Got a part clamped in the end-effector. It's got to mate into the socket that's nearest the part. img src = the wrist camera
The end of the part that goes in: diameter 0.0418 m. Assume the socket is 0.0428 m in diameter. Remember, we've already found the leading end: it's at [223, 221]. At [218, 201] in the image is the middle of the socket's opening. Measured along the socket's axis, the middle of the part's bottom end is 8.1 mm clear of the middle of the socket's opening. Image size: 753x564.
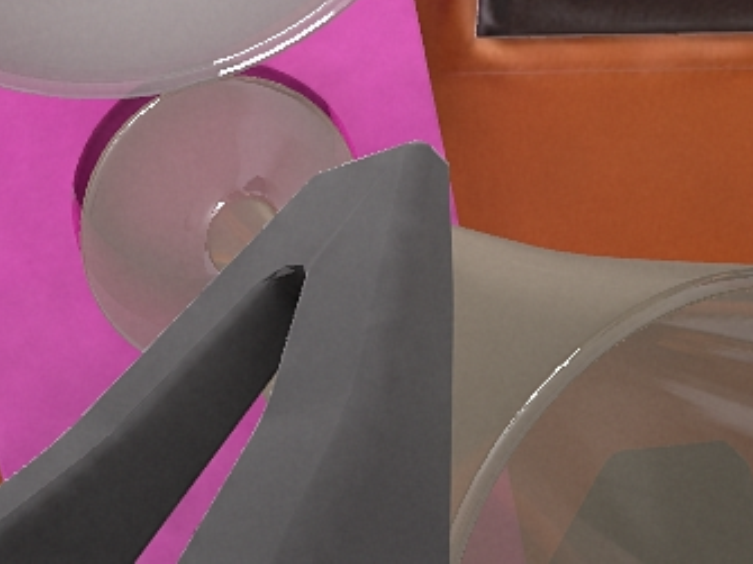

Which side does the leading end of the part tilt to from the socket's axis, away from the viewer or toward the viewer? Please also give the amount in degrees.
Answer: Away, 4 deg
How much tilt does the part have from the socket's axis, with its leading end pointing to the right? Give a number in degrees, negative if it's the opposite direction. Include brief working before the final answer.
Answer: Leading end at [223, 221]
50 mm back along its center line: [386, 329]
If it were straight, that would be at [282, 407]
The difference has a component of 123.0 px to the right
At about 9.5 px/mm, that's 123.0 / 9.5 = 12.9 mm
Its rear end leans asin(12.9 / 50) = 15° that way, so its leading end points to the left
So: -15
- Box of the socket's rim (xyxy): [71, 60, 362, 334]
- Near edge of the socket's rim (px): [175, 67]
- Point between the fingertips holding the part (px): [538, 314]
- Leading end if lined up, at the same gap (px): [225, 222]
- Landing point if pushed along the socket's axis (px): [216, 200]
